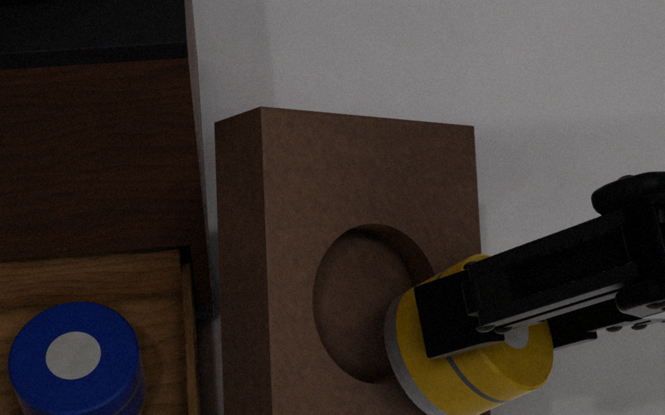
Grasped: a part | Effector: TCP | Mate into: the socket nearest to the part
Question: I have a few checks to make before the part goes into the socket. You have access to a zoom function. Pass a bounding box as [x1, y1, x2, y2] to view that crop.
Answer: [250, 55, 610, 415]
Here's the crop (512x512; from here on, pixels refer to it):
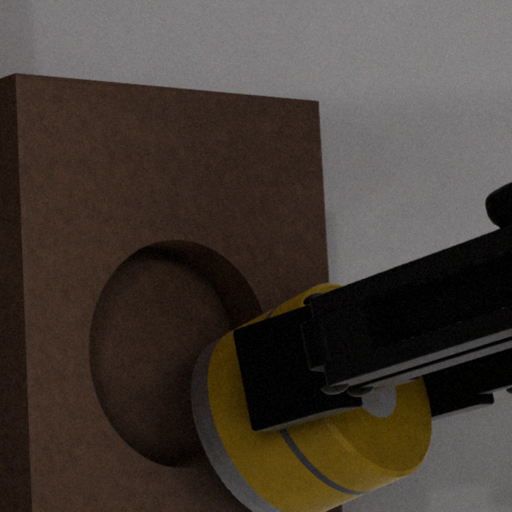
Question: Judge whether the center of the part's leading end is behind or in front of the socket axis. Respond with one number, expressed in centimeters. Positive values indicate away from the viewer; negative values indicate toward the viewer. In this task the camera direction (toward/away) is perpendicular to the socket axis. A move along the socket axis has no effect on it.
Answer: 1.0
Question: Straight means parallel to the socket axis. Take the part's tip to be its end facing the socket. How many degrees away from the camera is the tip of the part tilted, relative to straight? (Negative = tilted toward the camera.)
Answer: -14°
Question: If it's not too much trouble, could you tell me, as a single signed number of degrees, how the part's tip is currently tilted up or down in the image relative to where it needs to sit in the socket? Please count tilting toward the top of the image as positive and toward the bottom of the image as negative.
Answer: -19°
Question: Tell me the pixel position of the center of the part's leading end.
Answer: (258, 429)
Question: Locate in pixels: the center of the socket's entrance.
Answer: (183, 353)
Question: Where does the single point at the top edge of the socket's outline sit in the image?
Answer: (175, 239)
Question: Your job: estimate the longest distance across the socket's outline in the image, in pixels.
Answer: 229 px
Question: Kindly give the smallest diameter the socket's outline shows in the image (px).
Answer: 181 px
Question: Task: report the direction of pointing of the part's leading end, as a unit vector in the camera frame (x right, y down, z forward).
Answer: [-0.69, 0.43, 0.58]
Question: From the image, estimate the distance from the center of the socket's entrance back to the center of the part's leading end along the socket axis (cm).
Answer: 0.8 cm
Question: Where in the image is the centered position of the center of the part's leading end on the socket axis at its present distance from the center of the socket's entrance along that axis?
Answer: (210, 350)
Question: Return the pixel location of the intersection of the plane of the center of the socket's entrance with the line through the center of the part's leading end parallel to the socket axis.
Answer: (231, 430)
